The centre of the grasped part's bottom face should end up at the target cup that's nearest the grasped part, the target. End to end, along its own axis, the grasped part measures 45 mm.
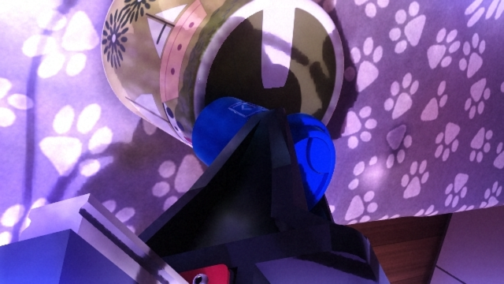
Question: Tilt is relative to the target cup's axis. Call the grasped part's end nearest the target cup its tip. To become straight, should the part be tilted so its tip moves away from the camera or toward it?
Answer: It should be tilted so its tip moves away from the camera.

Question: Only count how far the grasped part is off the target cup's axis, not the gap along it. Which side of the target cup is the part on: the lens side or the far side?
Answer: the lens side

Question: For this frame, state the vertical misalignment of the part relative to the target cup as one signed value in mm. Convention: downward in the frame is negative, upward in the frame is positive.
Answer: -24.7 mm

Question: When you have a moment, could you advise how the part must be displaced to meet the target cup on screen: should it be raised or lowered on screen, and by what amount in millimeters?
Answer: Raised, 24.7 mm

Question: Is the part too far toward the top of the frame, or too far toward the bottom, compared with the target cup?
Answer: Too far toward the bottom
